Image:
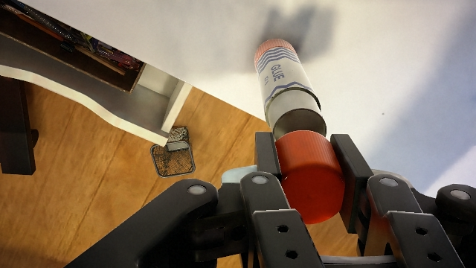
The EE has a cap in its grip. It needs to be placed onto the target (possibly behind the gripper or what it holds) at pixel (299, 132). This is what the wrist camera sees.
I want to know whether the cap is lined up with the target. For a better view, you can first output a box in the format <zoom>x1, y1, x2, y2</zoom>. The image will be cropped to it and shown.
<zoom>240, 80, 380, 220</zoom>
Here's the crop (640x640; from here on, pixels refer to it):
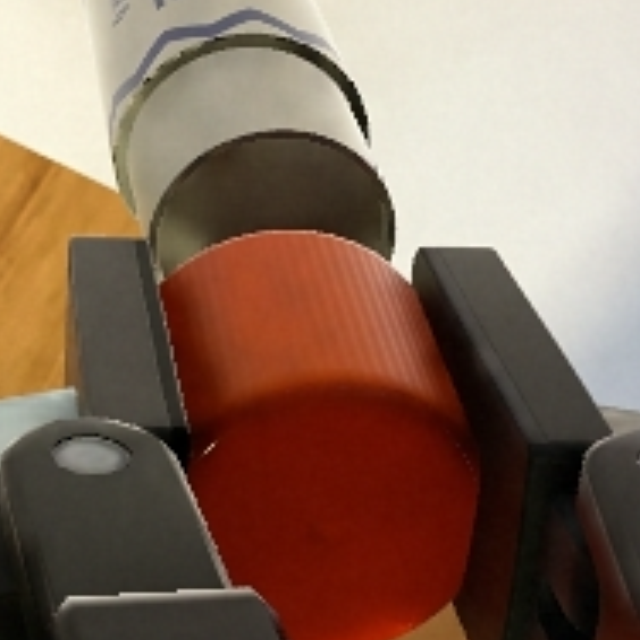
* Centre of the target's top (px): (271, 242)
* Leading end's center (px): (276, 364)
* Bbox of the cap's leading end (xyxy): [122, 228, 431, 490]
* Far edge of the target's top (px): (302, 342)
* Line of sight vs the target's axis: 30°
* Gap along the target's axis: 16 mm
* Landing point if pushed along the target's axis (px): (248, 273)
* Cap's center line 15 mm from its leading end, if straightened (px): (306, 463)
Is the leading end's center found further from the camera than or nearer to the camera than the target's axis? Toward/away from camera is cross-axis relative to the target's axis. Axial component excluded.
Further
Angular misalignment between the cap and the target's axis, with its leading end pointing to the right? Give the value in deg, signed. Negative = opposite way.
+1
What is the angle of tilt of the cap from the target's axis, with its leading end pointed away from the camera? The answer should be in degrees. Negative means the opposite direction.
+1
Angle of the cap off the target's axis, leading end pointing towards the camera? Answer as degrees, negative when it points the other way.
-1
